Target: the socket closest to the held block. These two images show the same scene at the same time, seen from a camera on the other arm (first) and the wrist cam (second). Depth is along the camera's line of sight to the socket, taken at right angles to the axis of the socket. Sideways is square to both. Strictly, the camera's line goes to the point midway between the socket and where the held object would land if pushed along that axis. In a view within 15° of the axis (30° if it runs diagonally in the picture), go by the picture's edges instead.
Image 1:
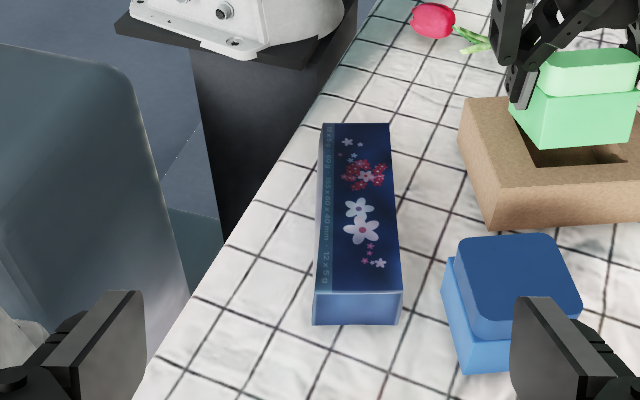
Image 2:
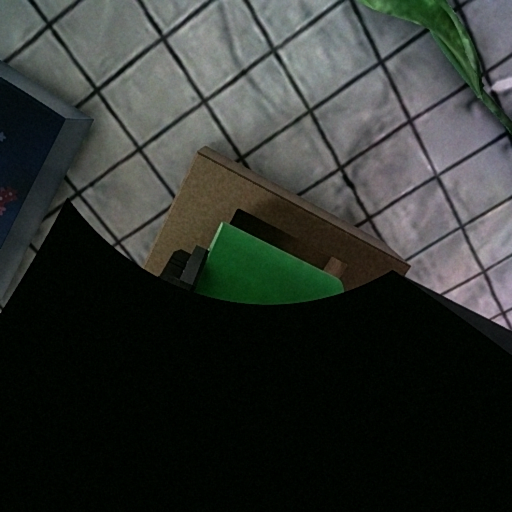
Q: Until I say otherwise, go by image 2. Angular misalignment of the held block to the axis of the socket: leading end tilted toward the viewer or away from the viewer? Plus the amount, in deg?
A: away, 12.2 degrees
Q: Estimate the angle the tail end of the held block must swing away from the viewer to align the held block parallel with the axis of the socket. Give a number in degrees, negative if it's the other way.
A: 12.2
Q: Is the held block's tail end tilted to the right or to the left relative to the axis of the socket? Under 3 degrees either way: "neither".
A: right
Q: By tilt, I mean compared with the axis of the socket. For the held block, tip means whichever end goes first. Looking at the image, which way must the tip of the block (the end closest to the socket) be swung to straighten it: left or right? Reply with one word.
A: right
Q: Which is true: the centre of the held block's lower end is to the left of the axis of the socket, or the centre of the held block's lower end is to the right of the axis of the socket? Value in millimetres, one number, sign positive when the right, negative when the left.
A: -8.0
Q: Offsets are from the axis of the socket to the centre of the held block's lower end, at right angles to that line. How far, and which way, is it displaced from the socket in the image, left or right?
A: 8.0 mm left
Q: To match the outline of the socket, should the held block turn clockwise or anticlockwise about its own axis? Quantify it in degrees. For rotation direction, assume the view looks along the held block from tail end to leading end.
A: clockwise, 0.6 degrees
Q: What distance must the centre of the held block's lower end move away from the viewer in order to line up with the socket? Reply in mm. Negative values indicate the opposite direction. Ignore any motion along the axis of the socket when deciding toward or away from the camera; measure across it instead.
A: -0.9
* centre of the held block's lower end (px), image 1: (564, 125)
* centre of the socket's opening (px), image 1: (565, 134)
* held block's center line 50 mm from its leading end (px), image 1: (577, 58)
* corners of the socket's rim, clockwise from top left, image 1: (508, 107), (592, 103), (628, 162), (535, 168)
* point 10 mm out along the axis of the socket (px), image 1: (569, 123)
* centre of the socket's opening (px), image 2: (264, 289)
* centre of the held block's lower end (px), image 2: (249, 301)
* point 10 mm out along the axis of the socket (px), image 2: (264, 296)
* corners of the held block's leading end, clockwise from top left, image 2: (222, 220), (329, 273), (275, 377), (168, 330)
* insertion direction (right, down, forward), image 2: [-0.03, -0.33, 0.94]
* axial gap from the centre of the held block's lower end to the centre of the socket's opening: 12.8 mm
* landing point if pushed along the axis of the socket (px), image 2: (249, 291)
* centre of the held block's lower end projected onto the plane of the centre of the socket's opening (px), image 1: (559, 138)
